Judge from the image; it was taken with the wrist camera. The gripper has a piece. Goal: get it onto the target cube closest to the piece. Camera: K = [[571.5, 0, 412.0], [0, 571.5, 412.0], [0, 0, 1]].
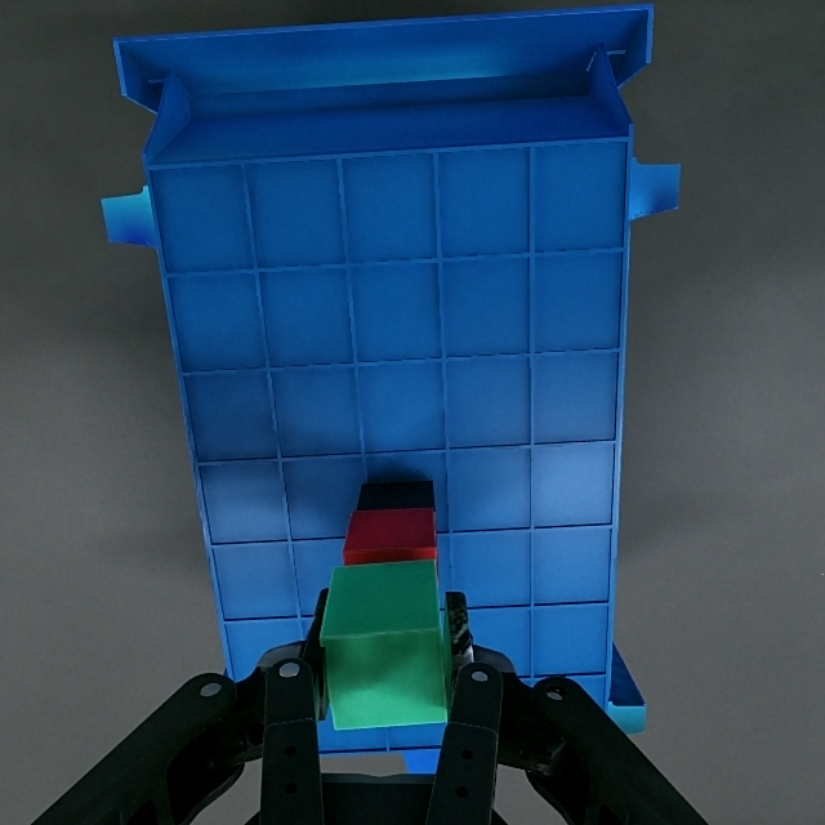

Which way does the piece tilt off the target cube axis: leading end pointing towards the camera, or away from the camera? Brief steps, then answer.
Leading end at [388, 604]
30 mm back along its center line: [386, 669]
If it were straight, that would be at [385, 663]
The difference has a component of 6.0 px away from the camera
At about 2.81 px/mm, that's 6.0 / 2.81 = 2.1 mm
Its back end leans asin(2.1 / 30) = 4° that way, so its leading end points towards the camera
Answer: Towards

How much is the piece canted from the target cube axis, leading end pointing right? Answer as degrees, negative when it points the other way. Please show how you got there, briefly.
Leading end at [388, 604]
30 mm back along its center line: [386, 669]
If it were straight, that would be at [385, 663]
The difference has a component of 1.8 px right
At about 3.32 px/mm, that's 1.8 / 3.32 = 0.5 mm
Its back end leans asin(0.5 / 30) = 1° that way, so its leading end points left
Answer: -1

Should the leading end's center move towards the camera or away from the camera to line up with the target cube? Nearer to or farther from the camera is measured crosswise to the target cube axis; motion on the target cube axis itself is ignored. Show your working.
Leading end at [388, 604], target cube at [392, 590]
Gap along the axis ≈ 15.3 mm
Pushed straight on, it lands at [390, 580]
Its miss has a component of 10.0 px towards the camera
Scale that way ≈ 2.34 px/mm
Offset = 10.0 / 2.34 = 4.3 mm
Answer: Away

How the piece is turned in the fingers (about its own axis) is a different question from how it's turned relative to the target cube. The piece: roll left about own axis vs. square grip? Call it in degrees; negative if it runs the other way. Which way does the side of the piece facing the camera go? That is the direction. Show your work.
Across its leading end, its midline runs from [339, 608] to [438, 600]
Square in the fingers, that would run from [339, 604] to [438, 604]
So it's rolled about 5° left
Answer: +5

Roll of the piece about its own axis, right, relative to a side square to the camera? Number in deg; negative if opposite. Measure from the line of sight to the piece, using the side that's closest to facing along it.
-7

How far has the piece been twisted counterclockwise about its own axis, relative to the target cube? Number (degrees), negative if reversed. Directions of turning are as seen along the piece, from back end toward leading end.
+2

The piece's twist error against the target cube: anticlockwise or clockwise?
The twist error is anticlockwise.
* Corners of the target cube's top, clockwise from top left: [341, 550], [436, 546], [440, 628], [349, 632]
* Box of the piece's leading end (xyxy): [333, 558, 441, 648]
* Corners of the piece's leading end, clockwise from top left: [333, 566], [435, 558], [441, 640], [345, 648]
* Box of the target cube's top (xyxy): [341, 546, 440, 632]
